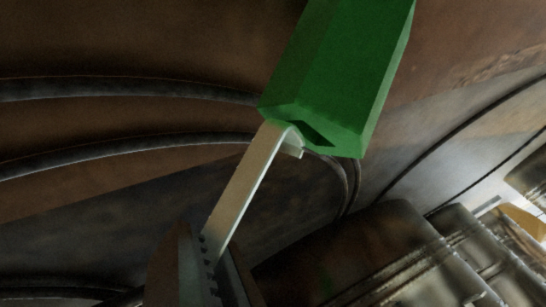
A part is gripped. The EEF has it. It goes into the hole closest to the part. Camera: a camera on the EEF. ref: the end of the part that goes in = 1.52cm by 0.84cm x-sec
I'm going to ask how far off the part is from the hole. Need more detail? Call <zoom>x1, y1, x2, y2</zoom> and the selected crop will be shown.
<zoom>130, 40, 360, 270</zoom>
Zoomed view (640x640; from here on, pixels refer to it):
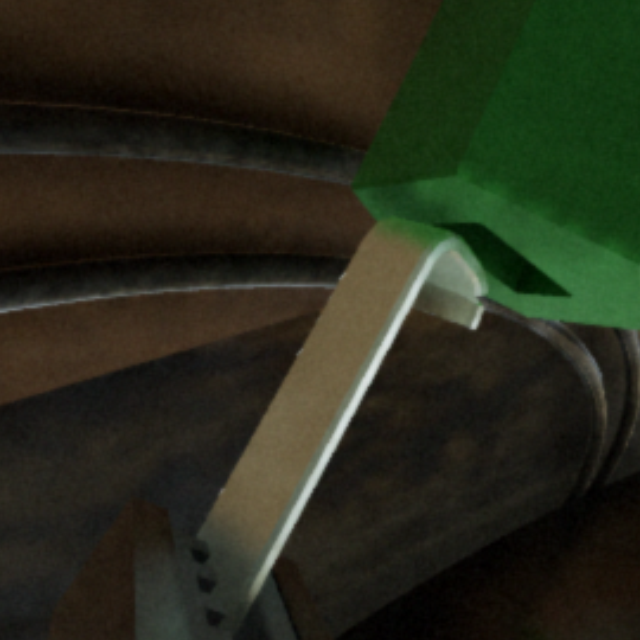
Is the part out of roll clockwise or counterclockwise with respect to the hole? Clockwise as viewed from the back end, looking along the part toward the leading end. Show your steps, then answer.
Across its leading end, its midline runs from [413, 235] to [476, 252]
Matched to the hole, that would run from [421, 242] to [468, 244]
So it's rolled about 21° clockwise
=> Clockwise
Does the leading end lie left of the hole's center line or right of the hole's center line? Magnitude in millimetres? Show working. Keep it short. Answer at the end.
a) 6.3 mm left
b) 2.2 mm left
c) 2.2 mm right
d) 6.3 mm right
Leading end at [444, 243], hole at [499, 261]
Gap along the axis ≈ 0.9 mm
Pushed straight in, it lands at [447, 236]
Its miss has a component of 58.0 px left
Scale that way ≈ 9.24 px/mm
Offset = 58.0 / 9.24 = 6.3 mm
=> a
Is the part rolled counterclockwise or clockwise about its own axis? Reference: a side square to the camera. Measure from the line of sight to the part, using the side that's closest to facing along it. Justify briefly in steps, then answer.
Across its leading end, its midline runs from [413, 235] to [476, 252]
Square to the camera, that would run from [409, 225] to [478, 262]
So it's rolled about 36° counterclockwise
=> Counterclockwise
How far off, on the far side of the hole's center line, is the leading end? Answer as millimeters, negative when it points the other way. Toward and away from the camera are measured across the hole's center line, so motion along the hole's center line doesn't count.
-0.7
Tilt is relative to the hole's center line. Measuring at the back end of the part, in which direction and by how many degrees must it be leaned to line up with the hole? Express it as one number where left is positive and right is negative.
-3°
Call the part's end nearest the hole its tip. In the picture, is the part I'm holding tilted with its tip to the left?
No
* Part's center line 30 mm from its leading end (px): [308, 498]
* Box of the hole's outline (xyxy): [423, 221, 575, 297]
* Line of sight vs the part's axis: 72 degrees
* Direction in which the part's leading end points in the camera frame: [0.46, -0.87, 0.19]
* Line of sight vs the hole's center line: 71 degrees
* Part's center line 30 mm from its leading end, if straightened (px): [324, 506]
